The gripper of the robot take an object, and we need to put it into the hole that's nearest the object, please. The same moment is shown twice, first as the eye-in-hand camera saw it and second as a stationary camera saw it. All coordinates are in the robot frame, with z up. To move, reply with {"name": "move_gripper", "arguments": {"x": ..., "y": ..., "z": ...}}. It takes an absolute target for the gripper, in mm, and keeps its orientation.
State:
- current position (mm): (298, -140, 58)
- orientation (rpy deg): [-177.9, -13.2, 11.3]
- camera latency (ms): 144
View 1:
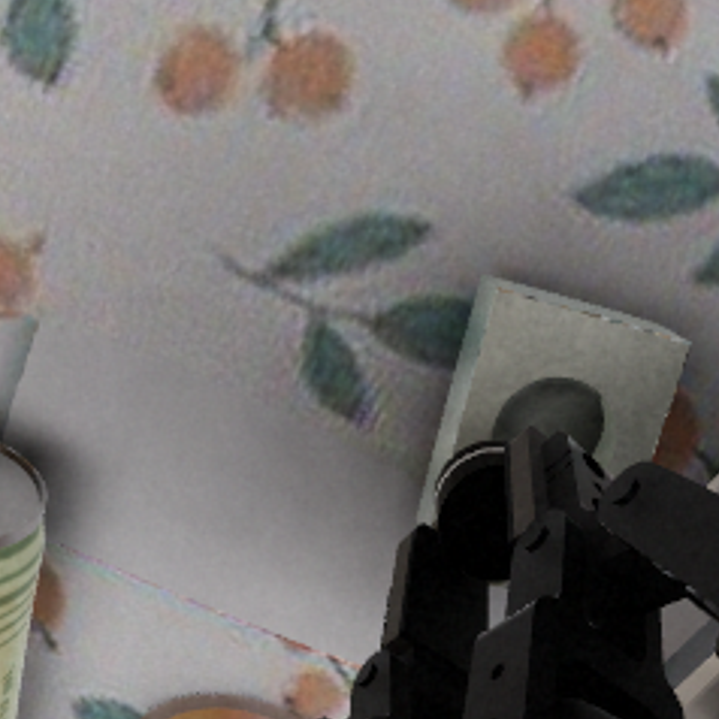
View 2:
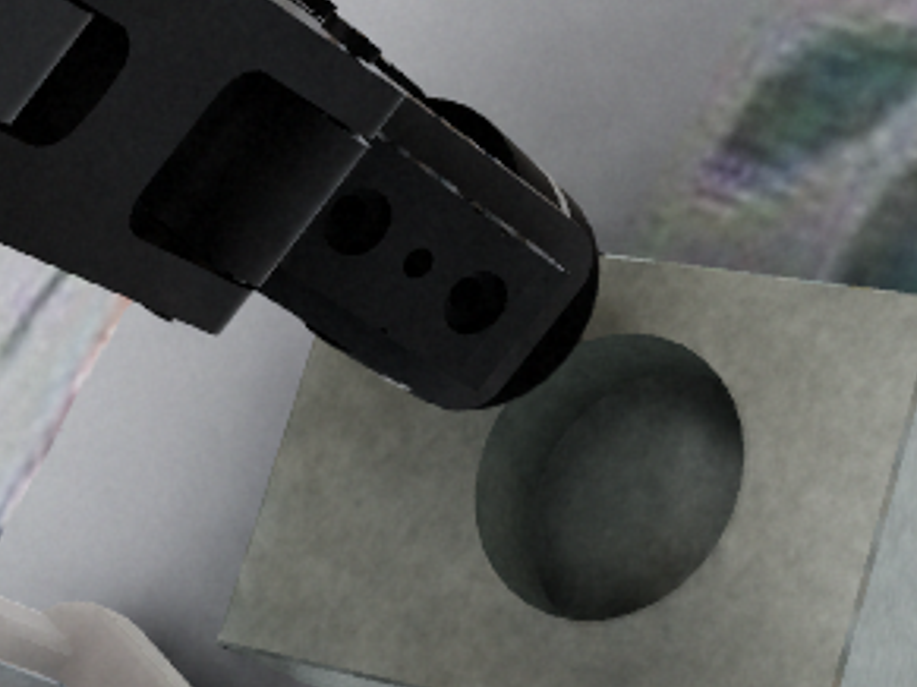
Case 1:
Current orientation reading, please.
[-177.9, -13.2, 11.3]

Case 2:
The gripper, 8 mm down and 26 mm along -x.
{"name": "move_gripper", "arguments": {"x": 272, "y": -140, "z": 50}}
